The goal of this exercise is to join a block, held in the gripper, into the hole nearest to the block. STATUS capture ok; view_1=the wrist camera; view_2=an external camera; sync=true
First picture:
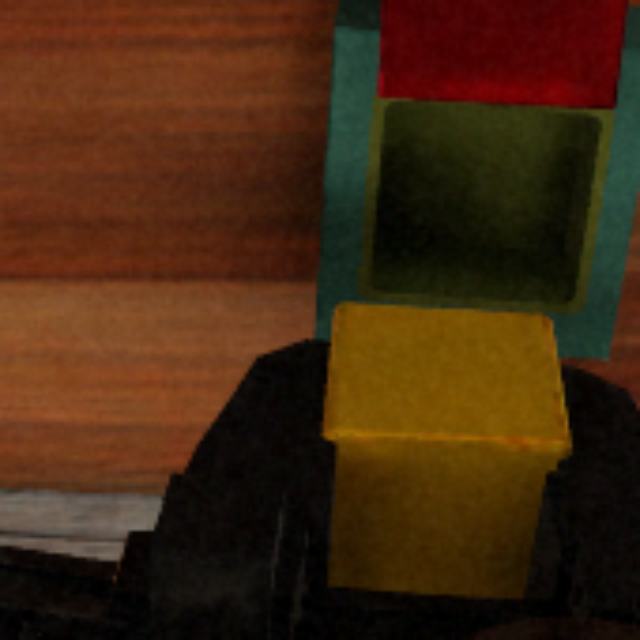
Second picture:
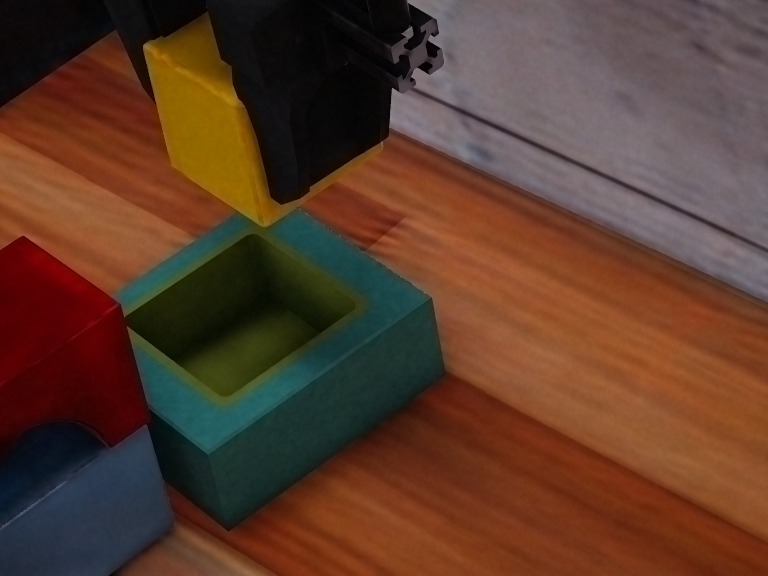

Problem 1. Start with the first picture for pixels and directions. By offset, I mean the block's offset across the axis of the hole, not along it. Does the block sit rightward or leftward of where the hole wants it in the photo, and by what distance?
Leftward, 8.3 mm
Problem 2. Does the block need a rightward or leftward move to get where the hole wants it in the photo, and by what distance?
Rightward, 8.3 mm
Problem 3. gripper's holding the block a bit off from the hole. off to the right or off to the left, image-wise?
to the left
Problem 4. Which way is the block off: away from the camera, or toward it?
away
